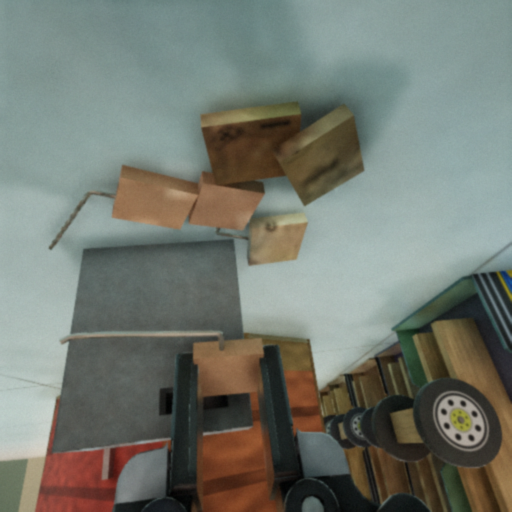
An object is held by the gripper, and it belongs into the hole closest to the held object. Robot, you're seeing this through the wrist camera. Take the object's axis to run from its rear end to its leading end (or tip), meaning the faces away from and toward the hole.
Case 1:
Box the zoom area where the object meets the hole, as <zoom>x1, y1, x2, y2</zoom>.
<zoom>90, 270, 310, 490</zoom>
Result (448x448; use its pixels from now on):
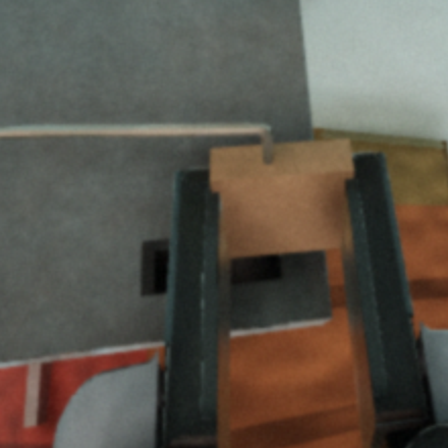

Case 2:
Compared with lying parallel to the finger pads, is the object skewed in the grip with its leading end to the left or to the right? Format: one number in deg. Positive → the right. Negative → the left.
0

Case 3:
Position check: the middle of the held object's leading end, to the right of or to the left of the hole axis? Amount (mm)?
right, 12.9 mm

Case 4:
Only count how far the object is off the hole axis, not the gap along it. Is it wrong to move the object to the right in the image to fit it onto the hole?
Yes

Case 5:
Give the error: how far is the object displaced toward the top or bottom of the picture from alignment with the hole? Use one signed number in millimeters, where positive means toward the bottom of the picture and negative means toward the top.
-3.0 mm

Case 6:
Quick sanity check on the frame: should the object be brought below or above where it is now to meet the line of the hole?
Below

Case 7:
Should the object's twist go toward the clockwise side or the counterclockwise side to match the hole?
counterclockwise

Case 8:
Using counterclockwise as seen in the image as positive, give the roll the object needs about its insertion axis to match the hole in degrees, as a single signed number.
2

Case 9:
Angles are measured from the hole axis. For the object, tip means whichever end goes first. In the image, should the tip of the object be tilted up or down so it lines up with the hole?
up

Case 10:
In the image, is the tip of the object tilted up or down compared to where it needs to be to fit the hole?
down
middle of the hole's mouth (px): [211, 260]
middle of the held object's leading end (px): [284, 237]
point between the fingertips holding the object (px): [283, 191]
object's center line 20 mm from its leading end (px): [282, 175]
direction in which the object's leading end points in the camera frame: [-0.04, 0.74, 0.67]
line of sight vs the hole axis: 8 degrees
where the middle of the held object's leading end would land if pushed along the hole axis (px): [284, 242]
